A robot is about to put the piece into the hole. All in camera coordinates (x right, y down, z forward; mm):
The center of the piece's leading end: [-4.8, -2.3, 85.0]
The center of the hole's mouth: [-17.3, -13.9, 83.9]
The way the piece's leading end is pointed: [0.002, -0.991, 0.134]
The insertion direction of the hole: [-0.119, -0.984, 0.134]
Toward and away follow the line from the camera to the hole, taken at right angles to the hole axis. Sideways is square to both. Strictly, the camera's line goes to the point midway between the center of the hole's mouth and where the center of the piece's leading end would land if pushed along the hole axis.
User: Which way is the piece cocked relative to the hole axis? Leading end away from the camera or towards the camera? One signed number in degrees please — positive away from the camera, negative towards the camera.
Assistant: -1
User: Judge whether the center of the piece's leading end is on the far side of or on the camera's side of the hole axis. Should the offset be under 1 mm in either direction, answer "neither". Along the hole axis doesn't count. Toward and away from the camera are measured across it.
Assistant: far side
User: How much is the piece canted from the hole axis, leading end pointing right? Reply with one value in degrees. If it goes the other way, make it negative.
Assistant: 7
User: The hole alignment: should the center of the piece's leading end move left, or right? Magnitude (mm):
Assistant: 11.2 mm left
